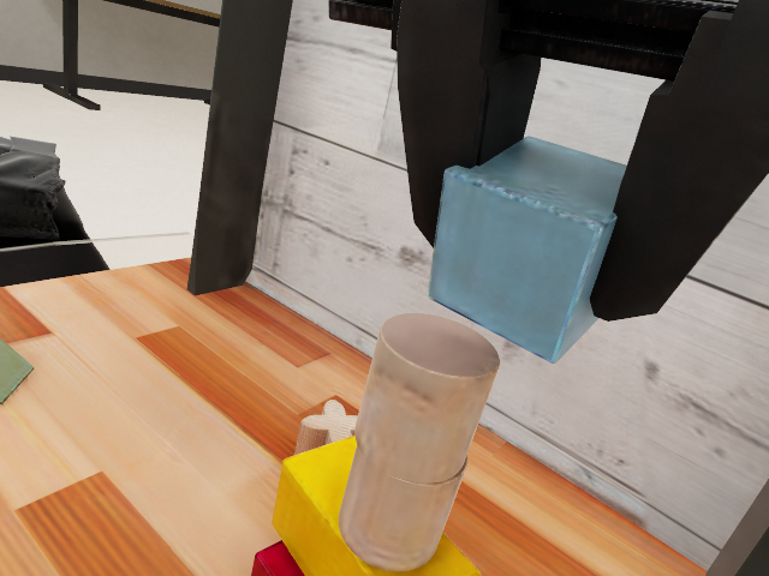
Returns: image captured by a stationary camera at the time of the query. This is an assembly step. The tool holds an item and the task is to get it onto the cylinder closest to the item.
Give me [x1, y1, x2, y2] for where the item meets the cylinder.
[280, 140, 710, 570]
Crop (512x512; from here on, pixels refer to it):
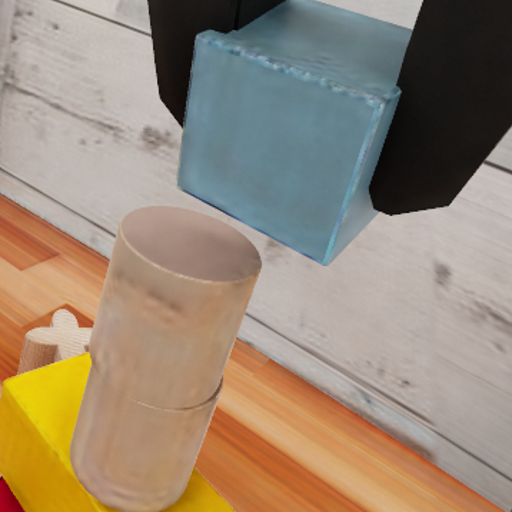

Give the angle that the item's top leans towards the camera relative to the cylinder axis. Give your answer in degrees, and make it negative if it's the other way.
13.1

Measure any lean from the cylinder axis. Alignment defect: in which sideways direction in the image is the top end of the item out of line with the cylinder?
Left

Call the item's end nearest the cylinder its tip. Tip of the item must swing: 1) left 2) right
1

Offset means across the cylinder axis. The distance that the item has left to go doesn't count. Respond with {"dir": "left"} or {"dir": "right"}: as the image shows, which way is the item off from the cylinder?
{"dir": "right"}

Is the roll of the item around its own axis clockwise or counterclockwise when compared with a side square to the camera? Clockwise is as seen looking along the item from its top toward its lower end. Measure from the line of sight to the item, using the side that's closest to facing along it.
Clockwise

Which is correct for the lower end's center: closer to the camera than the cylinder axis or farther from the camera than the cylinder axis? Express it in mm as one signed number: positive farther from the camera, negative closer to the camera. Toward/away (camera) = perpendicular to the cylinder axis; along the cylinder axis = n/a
-5

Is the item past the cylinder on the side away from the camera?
No

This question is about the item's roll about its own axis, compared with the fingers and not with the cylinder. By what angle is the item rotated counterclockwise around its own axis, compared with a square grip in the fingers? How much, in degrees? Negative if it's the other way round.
-7.5

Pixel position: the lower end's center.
(289,189)

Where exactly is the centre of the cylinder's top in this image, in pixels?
(191,239)

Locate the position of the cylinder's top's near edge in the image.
(175,273)

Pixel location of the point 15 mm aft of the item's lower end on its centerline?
(309,115)

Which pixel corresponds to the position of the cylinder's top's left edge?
(121,215)

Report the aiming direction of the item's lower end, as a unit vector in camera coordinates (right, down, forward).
[-0.07, 0.82, 0.56]

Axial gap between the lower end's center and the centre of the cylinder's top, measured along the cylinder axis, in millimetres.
18 mm

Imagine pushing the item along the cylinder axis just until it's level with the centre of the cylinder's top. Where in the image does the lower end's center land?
(258,274)
